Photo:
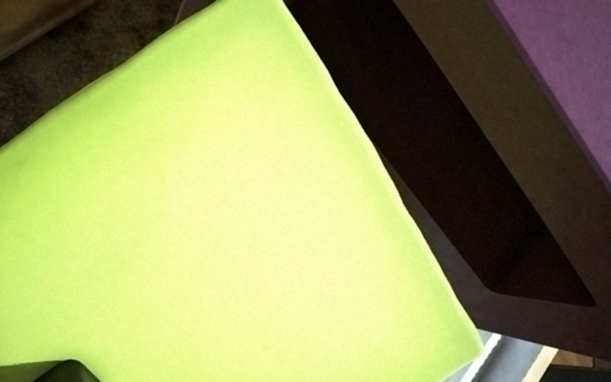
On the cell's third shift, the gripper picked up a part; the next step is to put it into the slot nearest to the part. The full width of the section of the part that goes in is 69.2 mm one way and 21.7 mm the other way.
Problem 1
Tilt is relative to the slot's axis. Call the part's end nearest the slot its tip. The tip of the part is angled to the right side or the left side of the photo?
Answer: It is angled to the right side.

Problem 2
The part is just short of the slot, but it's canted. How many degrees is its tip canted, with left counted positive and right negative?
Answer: -12°

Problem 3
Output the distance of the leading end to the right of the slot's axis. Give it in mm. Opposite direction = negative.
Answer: -5.0

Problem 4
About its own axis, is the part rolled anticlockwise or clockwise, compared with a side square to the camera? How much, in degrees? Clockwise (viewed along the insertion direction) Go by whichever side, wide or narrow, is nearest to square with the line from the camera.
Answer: Clockwise, 17°

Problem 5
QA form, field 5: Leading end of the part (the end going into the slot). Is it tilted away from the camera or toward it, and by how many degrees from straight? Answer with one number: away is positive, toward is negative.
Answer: -16°

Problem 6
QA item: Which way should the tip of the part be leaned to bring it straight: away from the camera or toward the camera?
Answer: The tip should be leaned 16° away from the camera.

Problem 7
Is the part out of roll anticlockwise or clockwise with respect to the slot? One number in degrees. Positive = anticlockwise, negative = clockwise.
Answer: -4

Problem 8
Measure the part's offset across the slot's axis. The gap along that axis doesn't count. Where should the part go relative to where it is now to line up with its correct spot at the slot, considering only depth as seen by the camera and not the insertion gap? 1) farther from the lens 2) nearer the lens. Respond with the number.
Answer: 1

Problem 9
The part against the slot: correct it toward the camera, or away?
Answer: away
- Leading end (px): [374, 170]
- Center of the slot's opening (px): [431, 152]
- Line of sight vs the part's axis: 79°
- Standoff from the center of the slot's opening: 11.3 mm
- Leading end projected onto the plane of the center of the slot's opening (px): [413, 129]
